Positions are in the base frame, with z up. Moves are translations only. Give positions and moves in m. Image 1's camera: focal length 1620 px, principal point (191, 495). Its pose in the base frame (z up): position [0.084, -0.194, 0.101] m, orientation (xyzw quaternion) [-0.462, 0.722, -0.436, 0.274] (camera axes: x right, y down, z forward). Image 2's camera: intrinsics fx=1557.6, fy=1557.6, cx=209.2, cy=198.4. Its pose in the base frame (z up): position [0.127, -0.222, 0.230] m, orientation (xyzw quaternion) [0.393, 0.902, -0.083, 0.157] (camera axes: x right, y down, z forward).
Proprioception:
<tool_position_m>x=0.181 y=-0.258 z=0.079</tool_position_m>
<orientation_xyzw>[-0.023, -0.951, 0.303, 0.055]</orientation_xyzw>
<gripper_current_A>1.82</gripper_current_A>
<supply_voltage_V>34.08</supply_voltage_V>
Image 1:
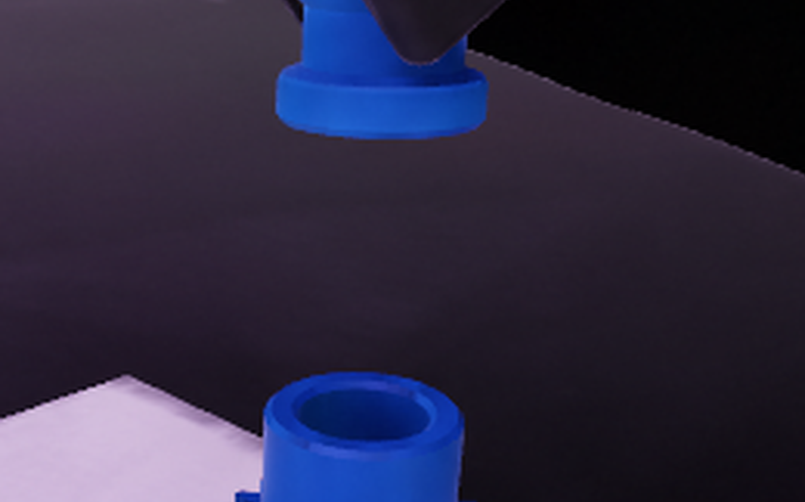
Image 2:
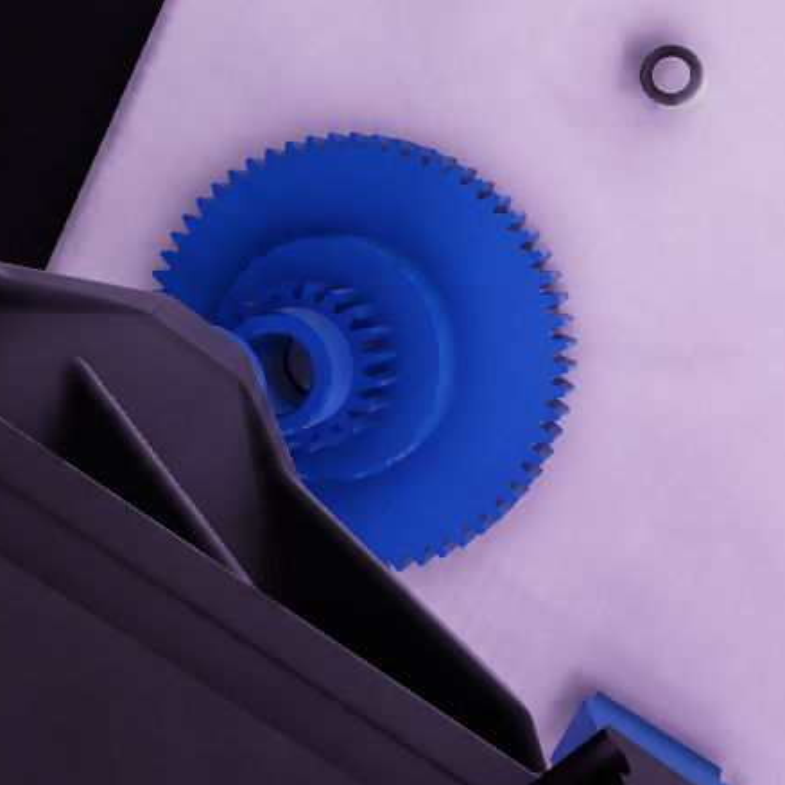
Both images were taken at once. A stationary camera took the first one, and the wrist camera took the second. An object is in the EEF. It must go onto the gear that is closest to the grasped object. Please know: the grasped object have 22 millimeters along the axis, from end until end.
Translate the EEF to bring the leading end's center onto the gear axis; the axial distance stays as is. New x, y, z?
x=0.181 y=-0.258 z=0.079

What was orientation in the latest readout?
[-0.023, -0.951, 0.303, 0.055]
